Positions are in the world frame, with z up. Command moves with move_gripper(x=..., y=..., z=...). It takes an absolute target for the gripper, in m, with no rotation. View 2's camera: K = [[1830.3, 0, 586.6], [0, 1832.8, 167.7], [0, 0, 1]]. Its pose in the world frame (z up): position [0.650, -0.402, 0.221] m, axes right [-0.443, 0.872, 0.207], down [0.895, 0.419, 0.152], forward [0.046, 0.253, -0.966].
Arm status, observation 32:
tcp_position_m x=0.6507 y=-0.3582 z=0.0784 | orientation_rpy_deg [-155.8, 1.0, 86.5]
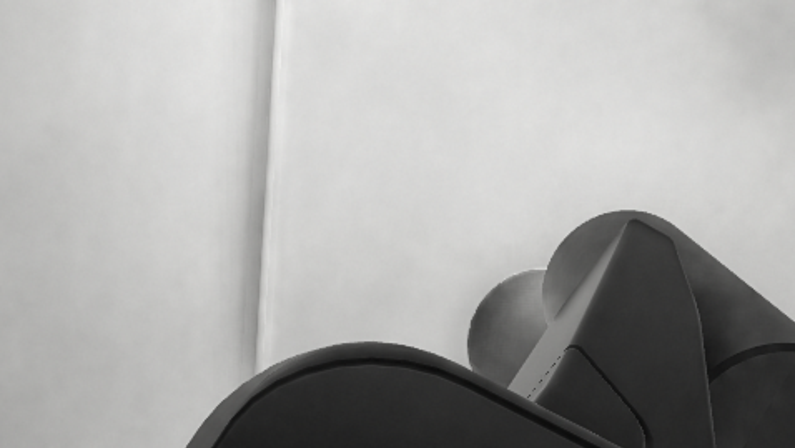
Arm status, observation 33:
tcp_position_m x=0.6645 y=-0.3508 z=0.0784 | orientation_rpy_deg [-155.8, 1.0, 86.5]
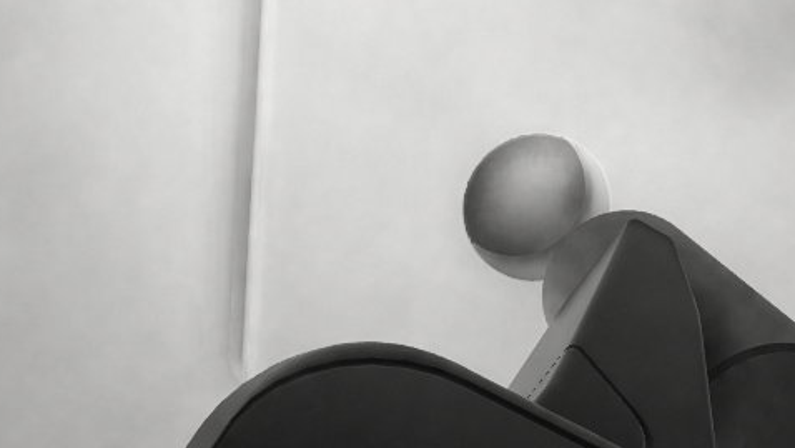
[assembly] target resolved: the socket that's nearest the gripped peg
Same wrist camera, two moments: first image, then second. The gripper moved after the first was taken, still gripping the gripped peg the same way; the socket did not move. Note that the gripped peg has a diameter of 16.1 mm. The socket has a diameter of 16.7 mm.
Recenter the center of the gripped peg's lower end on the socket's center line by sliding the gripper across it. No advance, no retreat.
move_gripper(x=0.6633, y=-0.3540, z=0.0784)
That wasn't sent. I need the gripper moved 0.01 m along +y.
move_gripper(x=0.6645, y=-0.3408, z=0.0784)
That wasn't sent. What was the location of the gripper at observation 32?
x=0.6507 y=-0.3582 z=0.0784
